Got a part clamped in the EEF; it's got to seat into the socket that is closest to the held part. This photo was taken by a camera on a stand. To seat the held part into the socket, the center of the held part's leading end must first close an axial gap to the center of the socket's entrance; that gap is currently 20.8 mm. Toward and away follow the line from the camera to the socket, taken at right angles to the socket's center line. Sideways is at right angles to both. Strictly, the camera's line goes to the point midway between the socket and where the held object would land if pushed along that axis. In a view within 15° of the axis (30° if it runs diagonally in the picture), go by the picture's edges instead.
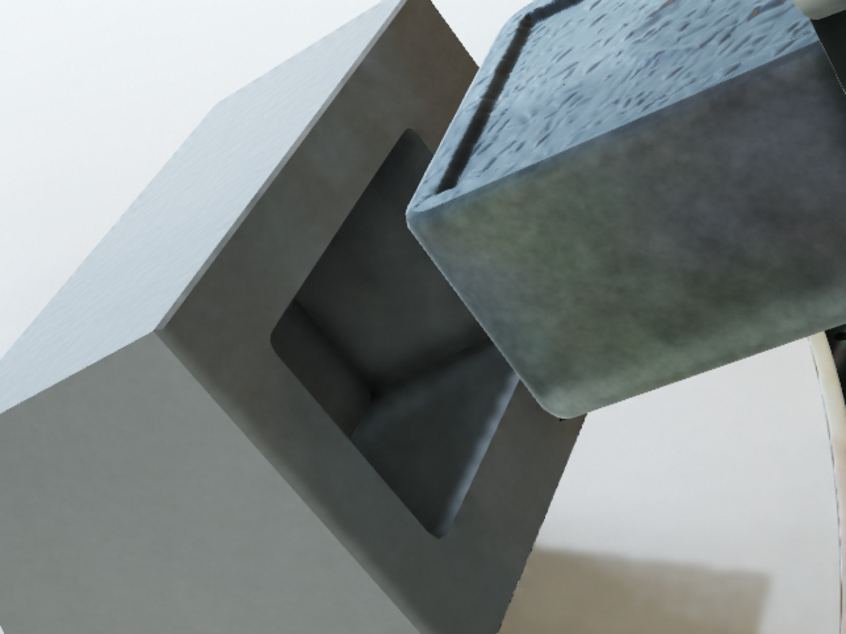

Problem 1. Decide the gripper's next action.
Tilt the part's back end 3.5° up in the image, pivoting on its leading end. Roll it 3.2° clockwise, as seen from its back end. Shift the part 7 mm down in the image and 1 mm away from the camera. Then push it straight in.

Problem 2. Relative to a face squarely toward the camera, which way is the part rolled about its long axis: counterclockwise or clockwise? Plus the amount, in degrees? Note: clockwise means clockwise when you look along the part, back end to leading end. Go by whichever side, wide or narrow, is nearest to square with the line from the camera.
Counterclockwise, 24.4°

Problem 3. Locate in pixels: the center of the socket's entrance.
(424, 324)

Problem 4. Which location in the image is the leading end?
(520, 214)

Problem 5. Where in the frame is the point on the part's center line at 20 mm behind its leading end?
(657, 156)

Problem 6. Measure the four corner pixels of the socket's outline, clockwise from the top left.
(409, 122), (551, 311), (441, 547), (264, 340)

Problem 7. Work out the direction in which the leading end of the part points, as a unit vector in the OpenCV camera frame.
[-0.83, 0.26, 0.49]

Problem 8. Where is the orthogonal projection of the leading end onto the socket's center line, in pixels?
(549, 263)

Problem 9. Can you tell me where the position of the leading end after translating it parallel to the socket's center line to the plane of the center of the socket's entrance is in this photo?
(395, 278)

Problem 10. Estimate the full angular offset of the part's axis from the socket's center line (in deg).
3.7°
